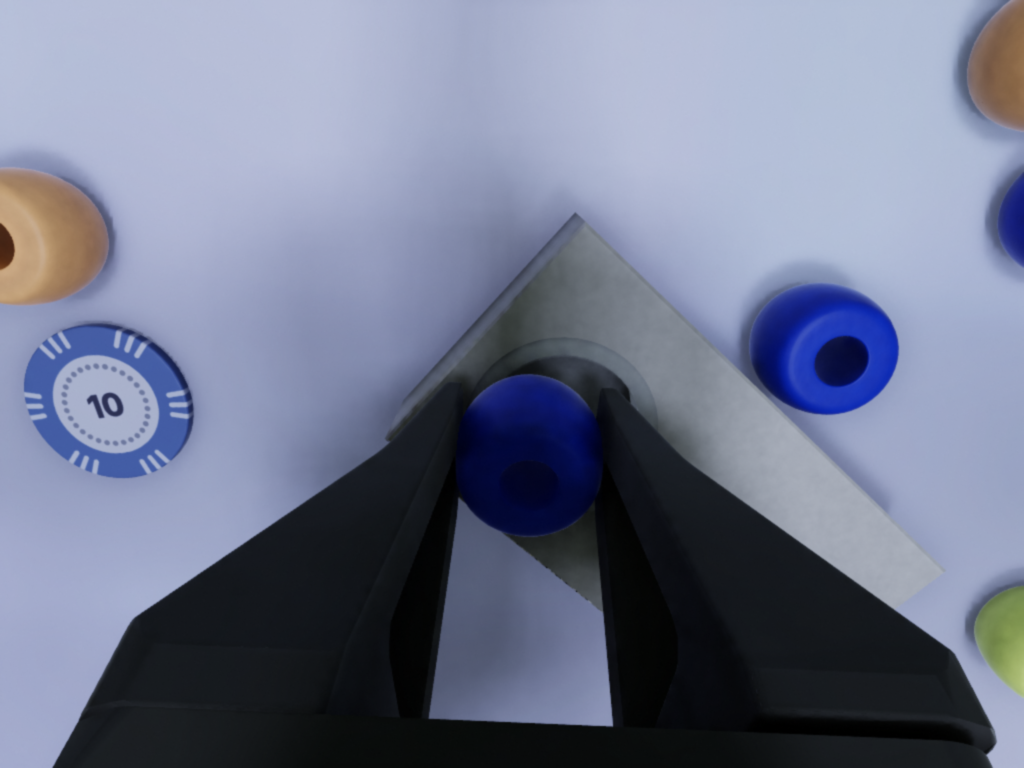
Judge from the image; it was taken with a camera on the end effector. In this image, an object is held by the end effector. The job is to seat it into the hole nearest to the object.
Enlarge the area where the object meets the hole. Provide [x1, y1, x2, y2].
[330, 220, 770, 660]
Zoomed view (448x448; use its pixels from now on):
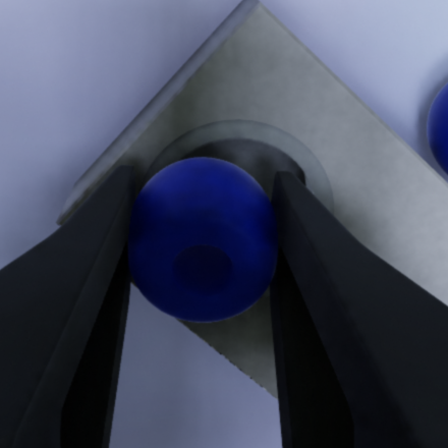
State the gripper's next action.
Swing the object's back end 8° toward the viewer, pivoting on its leading end. Move the object 6.5 mm to the right and 3.3 mm away from the viewer. Then push it straight in.
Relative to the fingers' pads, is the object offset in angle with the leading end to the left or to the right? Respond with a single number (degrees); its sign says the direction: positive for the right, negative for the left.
0
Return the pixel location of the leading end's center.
(202, 208)
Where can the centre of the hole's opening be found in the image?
(235, 215)
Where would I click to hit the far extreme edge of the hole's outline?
(240, 286)
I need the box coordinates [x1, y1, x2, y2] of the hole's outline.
[154, 137, 315, 286]
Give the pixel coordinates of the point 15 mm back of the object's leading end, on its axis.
(202, 251)
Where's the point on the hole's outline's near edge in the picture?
(228, 138)
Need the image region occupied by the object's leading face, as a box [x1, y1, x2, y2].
[141, 153, 263, 259]
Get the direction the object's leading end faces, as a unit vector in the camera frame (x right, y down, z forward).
[0.02, -0.46, 0.89]
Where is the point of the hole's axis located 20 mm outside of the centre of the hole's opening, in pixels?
(241, 259)
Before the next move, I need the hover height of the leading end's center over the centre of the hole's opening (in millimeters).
3.0
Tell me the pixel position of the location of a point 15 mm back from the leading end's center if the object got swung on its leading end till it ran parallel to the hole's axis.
(203, 240)
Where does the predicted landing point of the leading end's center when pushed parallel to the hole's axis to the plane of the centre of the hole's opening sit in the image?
(202, 203)
